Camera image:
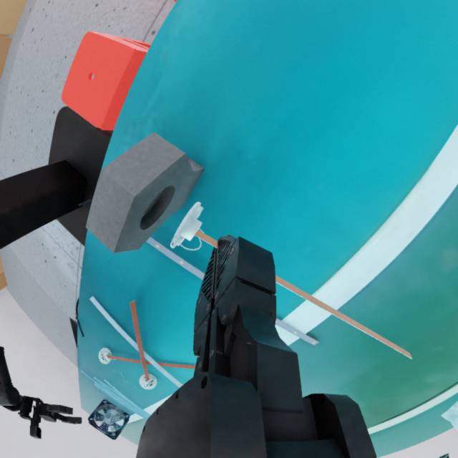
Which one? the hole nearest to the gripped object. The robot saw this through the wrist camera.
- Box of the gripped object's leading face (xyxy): [170, 201, 198, 246]
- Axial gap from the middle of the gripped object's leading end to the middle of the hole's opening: 25.1 mm
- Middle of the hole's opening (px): [157, 208]
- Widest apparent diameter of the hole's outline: 54 px
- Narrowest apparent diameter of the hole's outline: 16 px
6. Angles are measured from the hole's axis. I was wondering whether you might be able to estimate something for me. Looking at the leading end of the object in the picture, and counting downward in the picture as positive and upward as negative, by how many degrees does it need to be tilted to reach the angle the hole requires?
-5°
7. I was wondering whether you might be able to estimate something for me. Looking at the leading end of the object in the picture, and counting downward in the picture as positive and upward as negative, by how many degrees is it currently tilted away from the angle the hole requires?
+5°
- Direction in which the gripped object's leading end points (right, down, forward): [-0.85, -0.52, -0.04]
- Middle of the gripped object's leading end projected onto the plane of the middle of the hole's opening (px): [160, 205]
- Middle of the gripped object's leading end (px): [184, 224]
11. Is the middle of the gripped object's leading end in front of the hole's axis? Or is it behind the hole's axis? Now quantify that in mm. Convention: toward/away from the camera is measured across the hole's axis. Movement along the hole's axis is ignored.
Can't tell exactly from this view: probably between 5.0 mm in front and 7.0 mm behind. A closer look or another angle would help.
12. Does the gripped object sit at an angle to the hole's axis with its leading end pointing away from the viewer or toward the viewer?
Toward
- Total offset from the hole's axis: 2.9 mm
